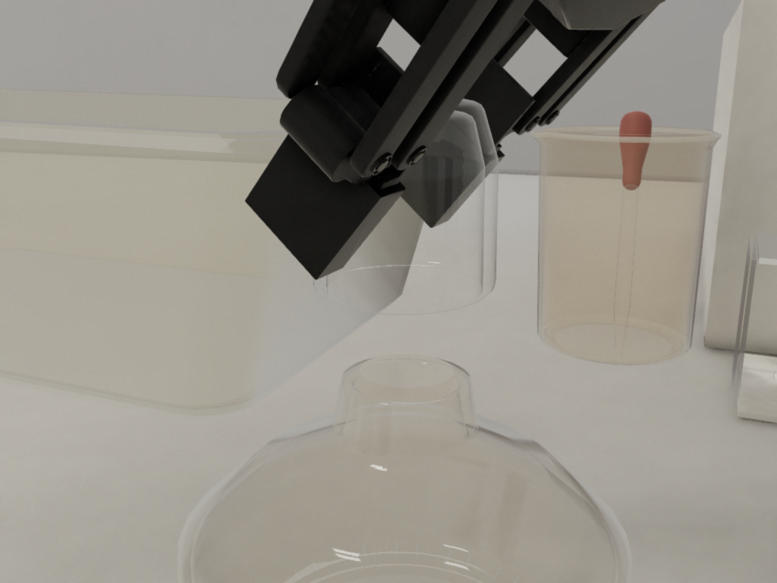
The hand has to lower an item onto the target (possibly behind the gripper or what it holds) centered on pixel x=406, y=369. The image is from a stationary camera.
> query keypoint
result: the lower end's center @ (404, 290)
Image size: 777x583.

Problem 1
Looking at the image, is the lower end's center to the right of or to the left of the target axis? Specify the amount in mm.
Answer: Left, 0.4 mm
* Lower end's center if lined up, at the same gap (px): (406, 294)
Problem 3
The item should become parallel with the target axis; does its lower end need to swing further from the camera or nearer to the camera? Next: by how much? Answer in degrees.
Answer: Nearer, 1°
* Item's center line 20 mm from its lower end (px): (403, 185)
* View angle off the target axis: 69°
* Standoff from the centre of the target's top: 15.0 mm
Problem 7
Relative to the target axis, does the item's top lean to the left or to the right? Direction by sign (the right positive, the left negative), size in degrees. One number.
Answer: -1
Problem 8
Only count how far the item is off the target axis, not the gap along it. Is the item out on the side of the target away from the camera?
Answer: Yes
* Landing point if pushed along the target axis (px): (404, 365)
